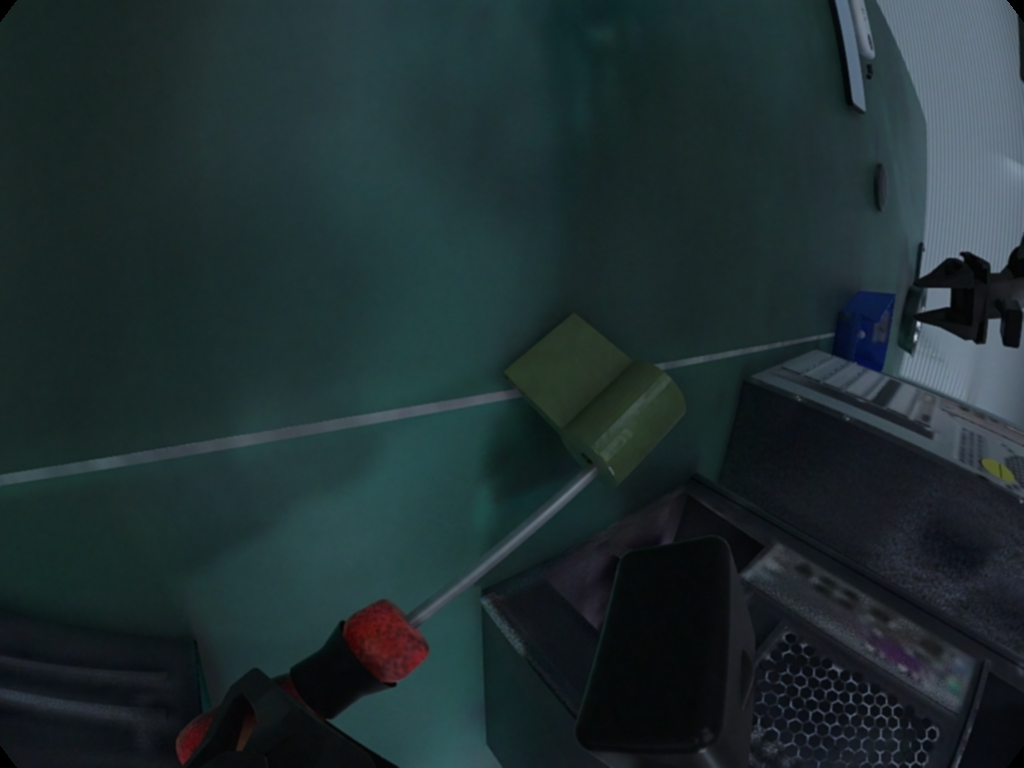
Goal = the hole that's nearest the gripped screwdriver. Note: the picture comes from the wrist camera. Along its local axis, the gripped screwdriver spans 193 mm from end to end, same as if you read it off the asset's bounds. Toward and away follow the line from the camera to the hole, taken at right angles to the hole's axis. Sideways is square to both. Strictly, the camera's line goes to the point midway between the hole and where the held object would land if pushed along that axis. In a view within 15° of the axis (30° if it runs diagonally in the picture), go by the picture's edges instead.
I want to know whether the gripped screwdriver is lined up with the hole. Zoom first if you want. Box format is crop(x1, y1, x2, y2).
crop(520, 430, 630, 540)
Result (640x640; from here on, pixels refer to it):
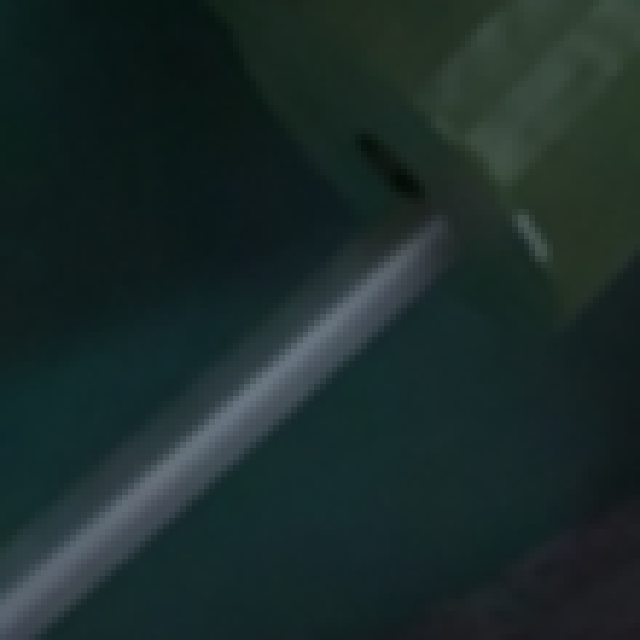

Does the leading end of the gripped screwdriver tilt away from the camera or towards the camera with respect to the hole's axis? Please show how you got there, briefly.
If it were straight, the gripped screwdriver would be seen about 76° from end-on
It's seen about 65° from end-on
Its tail end leans 76 - 65 = 11° towards the camera, so its leading end points away from the camera
Final answer: away

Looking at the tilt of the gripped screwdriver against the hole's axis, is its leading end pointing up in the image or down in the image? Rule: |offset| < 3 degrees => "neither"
neither

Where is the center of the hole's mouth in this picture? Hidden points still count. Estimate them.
(390, 169)

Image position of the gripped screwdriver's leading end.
(432, 224)

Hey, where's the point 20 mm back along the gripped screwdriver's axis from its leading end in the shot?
(217, 420)

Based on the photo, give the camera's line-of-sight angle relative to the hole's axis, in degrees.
76

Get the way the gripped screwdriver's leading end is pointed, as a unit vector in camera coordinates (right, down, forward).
[0.74, -0.54, 0.40]

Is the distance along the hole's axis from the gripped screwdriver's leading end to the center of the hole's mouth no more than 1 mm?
yes

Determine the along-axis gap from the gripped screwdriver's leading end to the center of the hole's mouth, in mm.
1.0

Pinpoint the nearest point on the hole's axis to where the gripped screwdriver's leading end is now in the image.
(380, 179)

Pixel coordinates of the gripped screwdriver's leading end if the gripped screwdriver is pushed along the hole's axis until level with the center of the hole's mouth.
(442, 213)
